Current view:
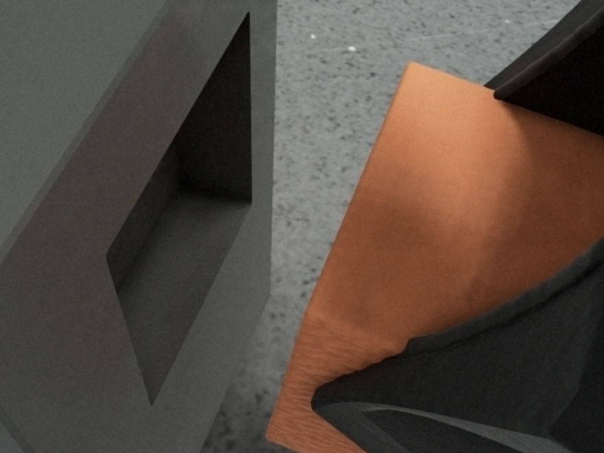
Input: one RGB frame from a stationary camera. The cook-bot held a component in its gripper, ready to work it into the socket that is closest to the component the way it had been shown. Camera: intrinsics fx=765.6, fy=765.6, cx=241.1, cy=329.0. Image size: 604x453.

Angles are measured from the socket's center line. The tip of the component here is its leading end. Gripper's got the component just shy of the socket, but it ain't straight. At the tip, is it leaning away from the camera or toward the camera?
Toward
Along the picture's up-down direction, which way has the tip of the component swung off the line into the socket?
Upward
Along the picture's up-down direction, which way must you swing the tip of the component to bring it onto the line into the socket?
Downward
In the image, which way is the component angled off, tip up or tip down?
Tip up
